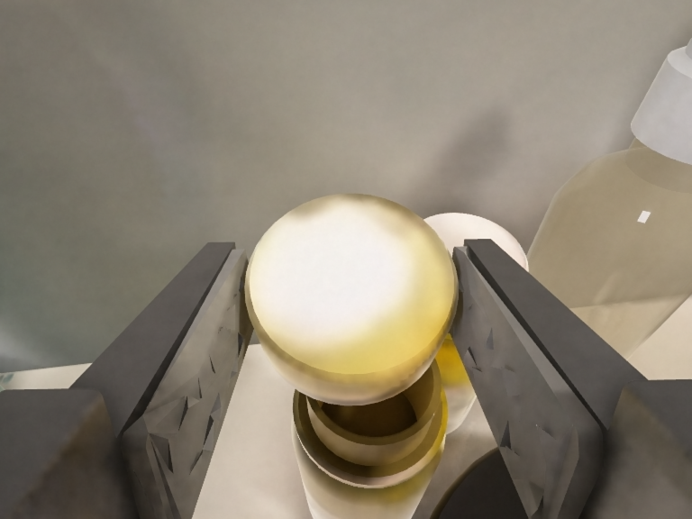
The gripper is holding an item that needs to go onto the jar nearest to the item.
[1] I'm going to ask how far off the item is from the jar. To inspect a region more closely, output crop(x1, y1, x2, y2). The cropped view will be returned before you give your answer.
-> crop(160, 170, 490, 500)
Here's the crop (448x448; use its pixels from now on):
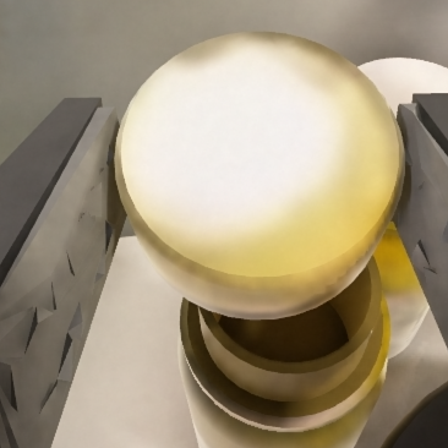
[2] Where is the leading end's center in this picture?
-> (257,192)
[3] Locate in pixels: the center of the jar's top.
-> (288,278)
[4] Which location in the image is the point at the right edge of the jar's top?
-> (382,284)
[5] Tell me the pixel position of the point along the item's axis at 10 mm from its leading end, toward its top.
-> (259,157)
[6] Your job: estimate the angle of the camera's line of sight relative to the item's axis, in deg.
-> 23 deg
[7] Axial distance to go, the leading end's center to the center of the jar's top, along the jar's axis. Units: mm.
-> 14.5 mm
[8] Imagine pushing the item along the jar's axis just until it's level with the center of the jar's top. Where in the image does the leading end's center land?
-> (257,251)
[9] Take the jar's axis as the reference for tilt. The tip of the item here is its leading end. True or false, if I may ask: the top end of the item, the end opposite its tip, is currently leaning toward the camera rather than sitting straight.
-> True
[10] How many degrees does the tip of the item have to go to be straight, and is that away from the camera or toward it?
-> 13°, toward the camera
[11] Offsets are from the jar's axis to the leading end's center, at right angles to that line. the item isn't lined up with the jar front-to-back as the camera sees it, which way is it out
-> back, away from the camera
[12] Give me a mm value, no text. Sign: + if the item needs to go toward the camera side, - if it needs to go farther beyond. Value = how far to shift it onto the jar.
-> 3.9
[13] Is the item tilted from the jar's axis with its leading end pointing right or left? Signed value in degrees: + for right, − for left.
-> -1
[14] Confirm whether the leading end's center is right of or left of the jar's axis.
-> Left
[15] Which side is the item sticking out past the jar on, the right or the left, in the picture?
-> left
